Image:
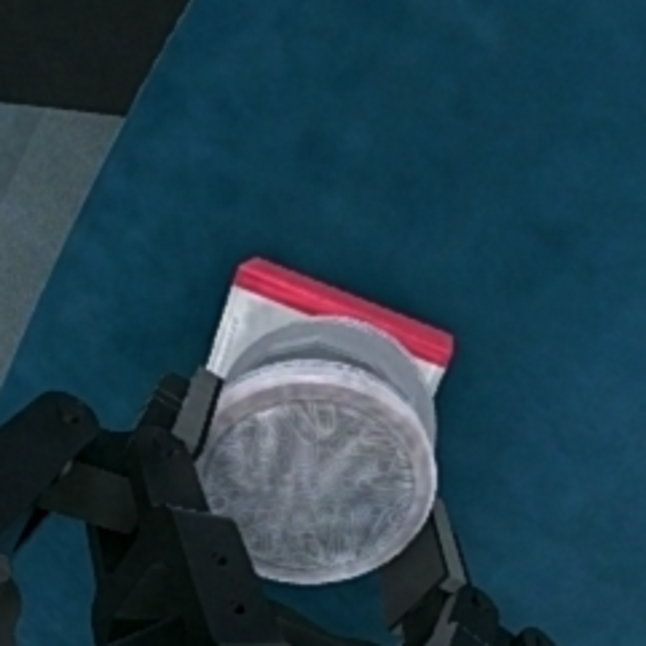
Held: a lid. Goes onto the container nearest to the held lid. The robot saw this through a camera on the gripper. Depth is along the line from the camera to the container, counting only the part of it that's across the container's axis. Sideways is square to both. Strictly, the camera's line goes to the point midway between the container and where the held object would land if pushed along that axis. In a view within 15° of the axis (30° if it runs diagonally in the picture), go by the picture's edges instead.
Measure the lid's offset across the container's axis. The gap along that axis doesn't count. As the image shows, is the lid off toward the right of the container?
Yes
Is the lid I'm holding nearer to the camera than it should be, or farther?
It's farther than it should be.
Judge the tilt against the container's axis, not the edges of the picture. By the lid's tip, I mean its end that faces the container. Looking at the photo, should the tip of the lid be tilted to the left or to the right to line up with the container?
To the right.
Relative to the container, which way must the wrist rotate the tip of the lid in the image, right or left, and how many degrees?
Right, 14 degrees
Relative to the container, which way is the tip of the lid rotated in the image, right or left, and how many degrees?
Left, 14 degrees
